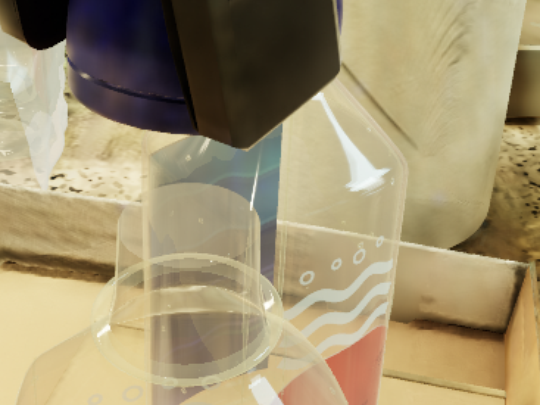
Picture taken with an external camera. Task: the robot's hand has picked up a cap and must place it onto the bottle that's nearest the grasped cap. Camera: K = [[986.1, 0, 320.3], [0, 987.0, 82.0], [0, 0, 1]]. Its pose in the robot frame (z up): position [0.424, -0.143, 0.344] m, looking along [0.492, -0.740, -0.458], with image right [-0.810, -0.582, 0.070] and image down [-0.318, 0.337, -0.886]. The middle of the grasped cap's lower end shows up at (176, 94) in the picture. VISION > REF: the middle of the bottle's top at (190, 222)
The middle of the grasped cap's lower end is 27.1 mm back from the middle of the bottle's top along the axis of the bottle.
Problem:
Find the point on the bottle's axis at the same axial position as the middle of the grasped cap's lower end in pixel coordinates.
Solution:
(191, 71)

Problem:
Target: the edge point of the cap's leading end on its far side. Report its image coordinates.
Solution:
(176, 59)

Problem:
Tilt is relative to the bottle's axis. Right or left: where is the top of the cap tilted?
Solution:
right

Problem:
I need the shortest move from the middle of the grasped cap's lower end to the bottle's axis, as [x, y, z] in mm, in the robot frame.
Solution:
[3.3, -6.8, 0.0]

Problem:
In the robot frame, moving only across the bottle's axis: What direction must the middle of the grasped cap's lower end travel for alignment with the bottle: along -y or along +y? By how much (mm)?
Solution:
7 mm -y

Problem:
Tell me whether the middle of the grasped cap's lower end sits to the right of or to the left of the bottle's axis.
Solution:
Left

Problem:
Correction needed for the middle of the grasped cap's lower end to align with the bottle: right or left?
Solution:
Right

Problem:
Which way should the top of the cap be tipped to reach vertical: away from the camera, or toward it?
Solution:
toward

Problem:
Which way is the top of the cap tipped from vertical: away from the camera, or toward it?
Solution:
away

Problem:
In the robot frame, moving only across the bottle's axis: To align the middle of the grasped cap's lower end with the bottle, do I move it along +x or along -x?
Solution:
+x

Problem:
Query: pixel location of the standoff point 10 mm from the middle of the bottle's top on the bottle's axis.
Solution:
(190, 169)

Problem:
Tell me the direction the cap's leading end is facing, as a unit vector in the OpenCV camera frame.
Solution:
[-0.15, 0.93, 0.32]

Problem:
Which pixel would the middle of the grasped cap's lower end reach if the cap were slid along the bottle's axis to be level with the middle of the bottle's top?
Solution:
(176, 250)

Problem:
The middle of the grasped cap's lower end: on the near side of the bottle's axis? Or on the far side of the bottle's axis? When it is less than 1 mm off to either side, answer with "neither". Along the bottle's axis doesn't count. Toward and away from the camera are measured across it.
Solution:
Near side
